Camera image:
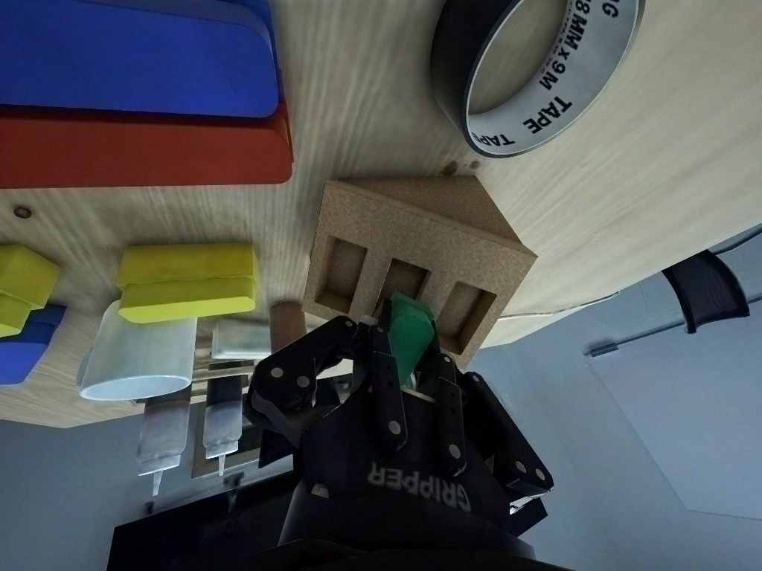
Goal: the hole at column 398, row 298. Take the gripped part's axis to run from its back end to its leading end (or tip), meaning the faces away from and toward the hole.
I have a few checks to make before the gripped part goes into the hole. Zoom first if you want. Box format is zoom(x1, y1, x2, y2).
zoom(300, 230, 500, 430)
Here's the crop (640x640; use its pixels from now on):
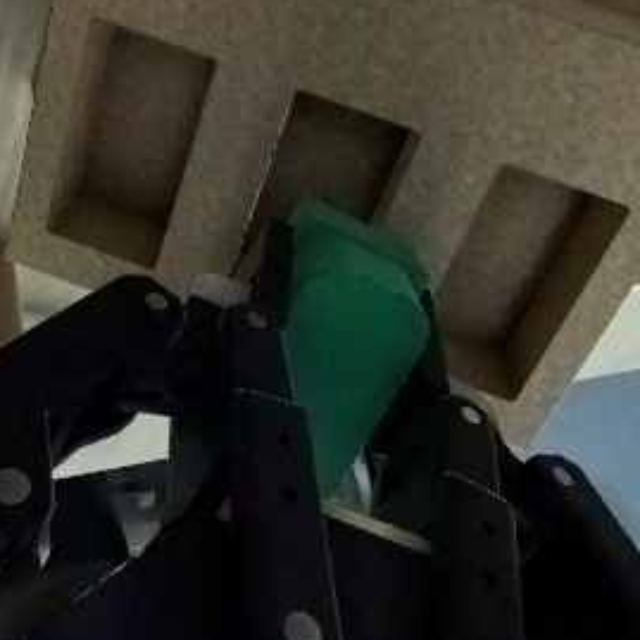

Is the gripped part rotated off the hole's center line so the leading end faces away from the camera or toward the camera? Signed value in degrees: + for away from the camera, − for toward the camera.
13

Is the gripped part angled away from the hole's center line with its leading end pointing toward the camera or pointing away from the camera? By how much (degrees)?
13° away

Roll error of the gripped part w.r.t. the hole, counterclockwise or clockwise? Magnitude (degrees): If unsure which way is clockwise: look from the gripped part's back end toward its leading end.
9° clockwise

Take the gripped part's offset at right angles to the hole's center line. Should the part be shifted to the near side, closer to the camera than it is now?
Yes

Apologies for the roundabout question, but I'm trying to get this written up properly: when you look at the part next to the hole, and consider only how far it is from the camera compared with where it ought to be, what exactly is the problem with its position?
It's too far from the camera

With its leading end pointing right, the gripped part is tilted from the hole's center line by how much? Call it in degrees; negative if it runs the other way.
-9
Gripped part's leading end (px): [299, 327]
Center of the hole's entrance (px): [315, 220]
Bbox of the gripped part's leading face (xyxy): [186, 192, 416, 452]
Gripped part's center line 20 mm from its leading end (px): [305, 365]
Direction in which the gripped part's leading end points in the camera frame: [-0.02, -0.24, 0.97]
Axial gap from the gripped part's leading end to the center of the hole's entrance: 14.2 mm
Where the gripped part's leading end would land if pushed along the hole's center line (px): [306, 296]
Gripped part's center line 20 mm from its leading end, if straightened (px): [287, 378]
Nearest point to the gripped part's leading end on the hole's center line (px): [308, 247]
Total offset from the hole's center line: 23.2 mm
